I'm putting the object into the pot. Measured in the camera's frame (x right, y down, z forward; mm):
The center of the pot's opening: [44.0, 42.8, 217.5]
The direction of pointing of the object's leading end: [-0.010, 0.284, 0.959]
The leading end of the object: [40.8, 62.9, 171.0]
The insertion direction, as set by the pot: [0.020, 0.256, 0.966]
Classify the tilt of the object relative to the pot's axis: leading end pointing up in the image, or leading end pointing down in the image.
Down

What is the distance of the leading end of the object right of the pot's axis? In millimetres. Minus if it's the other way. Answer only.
-2.4

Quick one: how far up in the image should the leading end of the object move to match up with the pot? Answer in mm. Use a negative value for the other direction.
31.3

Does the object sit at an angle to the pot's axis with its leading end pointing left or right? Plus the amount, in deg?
Left, 2°
